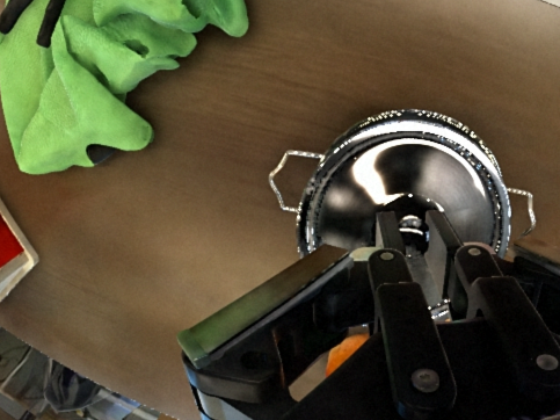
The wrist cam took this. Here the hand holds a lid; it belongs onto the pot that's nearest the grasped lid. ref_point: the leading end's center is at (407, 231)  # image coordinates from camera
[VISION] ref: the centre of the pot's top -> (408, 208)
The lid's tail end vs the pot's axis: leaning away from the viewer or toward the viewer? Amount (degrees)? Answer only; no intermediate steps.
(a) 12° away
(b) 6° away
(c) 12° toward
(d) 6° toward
c
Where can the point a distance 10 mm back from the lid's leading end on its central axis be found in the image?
(410, 237)
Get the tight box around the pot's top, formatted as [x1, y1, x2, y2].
[310, 109, 504, 289]
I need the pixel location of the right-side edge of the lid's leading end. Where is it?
(497, 218)
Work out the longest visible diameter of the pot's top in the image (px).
195
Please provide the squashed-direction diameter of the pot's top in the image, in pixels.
178
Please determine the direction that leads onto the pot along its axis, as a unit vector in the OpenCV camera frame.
[0.16, -0.34, 0.93]
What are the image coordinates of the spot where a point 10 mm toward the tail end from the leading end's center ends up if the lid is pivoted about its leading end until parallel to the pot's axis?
(407, 242)
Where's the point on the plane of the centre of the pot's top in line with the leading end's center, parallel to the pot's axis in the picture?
(405, 207)
